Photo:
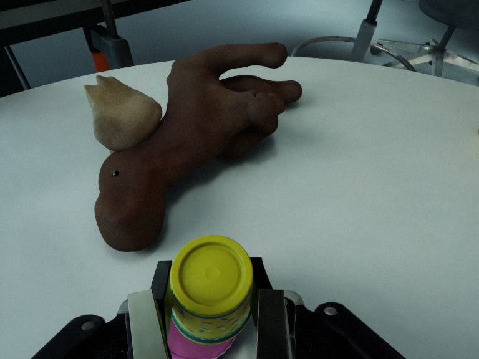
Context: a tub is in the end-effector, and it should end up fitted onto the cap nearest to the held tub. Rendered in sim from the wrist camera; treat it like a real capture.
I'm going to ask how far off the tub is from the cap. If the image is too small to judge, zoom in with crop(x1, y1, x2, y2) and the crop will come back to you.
crop(110, 159, 310, 359)
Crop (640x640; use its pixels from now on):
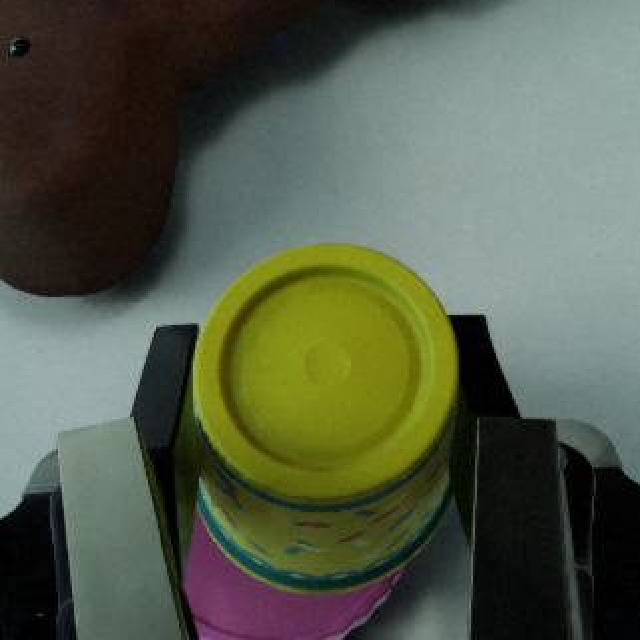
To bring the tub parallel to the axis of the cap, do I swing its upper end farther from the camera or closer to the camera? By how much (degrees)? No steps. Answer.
7° farther
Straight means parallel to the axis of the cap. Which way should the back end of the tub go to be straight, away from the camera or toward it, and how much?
Away from the camera, 7 degrees.
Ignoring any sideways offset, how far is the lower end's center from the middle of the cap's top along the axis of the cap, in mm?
16.7 mm
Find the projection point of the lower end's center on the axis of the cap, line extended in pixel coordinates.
(276, 463)
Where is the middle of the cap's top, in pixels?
(278, 496)
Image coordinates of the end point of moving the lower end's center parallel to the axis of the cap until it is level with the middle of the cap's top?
(325, 484)
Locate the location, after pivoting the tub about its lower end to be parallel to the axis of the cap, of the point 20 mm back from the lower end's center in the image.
(328, 403)
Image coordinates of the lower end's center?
(326, 450)
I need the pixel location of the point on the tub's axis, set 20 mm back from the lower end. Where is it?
(327, 417)
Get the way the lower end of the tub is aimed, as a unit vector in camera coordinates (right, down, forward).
[-0.07, 0.56, 0.82]
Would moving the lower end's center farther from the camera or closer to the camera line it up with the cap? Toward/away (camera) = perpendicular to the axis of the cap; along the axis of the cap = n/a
Closer
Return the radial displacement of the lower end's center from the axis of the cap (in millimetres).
9.0
